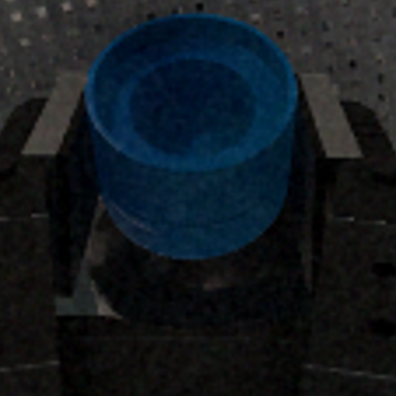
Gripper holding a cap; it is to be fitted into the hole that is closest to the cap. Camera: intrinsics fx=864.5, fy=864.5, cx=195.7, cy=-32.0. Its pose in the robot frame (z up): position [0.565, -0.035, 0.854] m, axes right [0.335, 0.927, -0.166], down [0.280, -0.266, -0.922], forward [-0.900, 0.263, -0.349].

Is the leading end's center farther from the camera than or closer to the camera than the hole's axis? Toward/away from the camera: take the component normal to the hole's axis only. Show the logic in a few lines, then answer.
Leading end at (195,180), hole at (236,222)
Gap along the axis ≈ 13.3 mm
Pushed straight in, it lands at (207,241)
Its miss has a component of 12.6 px closer to the camera
Scale that way ≈ 3.45 px/mm
Offset = 12.6 / 3.45 = 3.7 mm
Final answer: closer
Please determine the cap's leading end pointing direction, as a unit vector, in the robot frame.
[-0.34, -0.02, -0.94]
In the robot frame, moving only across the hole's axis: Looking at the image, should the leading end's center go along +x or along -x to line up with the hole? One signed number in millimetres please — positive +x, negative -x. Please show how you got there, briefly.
Move right ≈ 5.8 mm, along [0.25, 0.97, 0.00]
Move farther from the camera ≈ 3.6 mm, along [-0.97, 0.25, 0.00]
x: 5.8 × 0.25 + 3.6 × -0.97 = -2.0 mm
Final answer: -2.0
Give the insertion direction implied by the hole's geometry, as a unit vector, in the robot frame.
[0.00, 0.00, -1.00]
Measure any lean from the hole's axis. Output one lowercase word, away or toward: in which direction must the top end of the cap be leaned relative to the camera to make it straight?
away
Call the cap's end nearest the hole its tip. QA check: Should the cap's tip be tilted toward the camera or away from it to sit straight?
The tip should be tilted 19° toward the camera.
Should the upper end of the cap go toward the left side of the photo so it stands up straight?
Yes
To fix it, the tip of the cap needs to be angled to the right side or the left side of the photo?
It needs to be angled to the right side.
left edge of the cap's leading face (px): (101,192)
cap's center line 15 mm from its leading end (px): (193,123)
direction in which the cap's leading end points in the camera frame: [0.02, 0.77, 0.63]
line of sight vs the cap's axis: 37 degrees
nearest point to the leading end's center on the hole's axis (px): (225,162)
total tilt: 20 degrees
